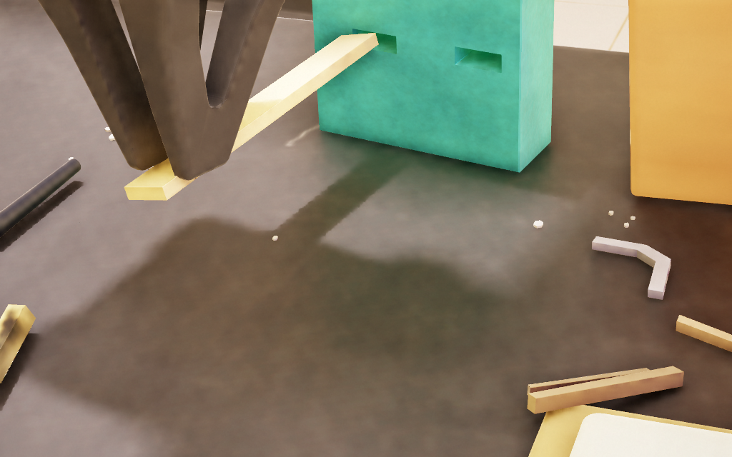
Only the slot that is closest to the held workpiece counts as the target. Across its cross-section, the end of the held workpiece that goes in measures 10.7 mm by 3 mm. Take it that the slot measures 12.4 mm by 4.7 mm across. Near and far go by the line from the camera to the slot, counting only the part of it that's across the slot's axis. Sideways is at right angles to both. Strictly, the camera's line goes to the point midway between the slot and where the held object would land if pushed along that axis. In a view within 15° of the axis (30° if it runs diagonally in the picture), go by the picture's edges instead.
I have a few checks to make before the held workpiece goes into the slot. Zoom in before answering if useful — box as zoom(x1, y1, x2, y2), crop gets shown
zoom(240, 0, 410, 170)
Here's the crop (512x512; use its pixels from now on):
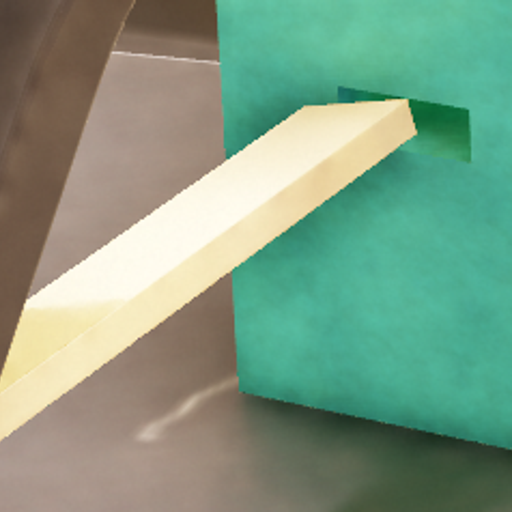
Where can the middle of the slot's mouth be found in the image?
(404, 124)
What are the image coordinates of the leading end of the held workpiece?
(362, 118)
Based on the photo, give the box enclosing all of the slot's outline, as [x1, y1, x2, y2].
[337, 86, 471, 163]
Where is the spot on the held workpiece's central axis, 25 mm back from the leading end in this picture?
(199, 234)
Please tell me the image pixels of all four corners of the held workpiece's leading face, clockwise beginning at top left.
(304, 106), (411, 95), (420, 130), (314, 140)
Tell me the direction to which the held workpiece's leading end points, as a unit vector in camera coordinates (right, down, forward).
[0.50, -0.45, 0.74]
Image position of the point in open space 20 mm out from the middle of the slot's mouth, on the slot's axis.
(279, 211)
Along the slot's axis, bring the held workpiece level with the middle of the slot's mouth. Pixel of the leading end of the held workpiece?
(376, 108)
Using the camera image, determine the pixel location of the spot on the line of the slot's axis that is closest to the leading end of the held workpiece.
(389, 134)
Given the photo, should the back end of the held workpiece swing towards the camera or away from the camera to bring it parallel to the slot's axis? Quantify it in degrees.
1° towards
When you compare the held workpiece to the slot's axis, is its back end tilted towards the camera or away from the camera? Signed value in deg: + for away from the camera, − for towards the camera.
1
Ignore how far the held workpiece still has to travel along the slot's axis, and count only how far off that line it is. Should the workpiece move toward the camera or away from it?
toward
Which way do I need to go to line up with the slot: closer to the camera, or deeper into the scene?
Closer to the camera.
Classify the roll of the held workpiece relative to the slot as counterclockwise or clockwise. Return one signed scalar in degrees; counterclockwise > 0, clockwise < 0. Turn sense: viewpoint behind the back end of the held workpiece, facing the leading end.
14
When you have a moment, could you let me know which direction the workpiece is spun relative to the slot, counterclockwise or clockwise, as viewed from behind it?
Counterclockwise
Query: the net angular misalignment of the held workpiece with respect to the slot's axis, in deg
1
